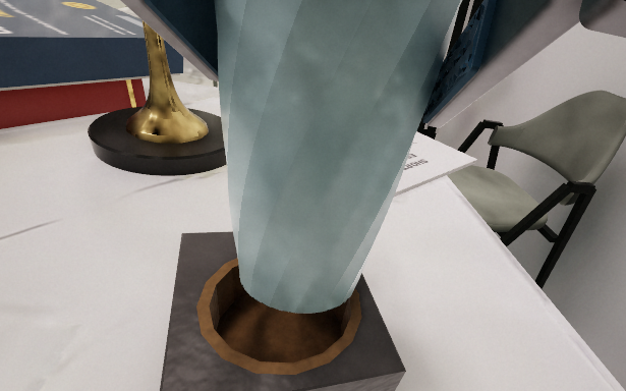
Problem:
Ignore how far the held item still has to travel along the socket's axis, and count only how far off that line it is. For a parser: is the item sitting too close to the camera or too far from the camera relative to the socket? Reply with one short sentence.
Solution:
It is too far from the camera.
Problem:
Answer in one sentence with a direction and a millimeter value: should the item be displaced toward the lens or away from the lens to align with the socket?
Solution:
It should be displaced 11 mm toward the lens.
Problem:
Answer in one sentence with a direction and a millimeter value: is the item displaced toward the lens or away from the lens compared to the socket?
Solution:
It is displaced 11 mm away from the lens.
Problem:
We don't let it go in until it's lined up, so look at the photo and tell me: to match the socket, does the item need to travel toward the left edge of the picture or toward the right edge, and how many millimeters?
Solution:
Toward the left edge, 6 mm
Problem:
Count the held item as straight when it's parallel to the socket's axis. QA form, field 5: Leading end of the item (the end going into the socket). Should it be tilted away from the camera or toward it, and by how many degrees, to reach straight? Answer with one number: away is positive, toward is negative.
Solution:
11°
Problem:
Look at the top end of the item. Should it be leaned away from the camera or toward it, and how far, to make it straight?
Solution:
Toward the camera, 11 degrees
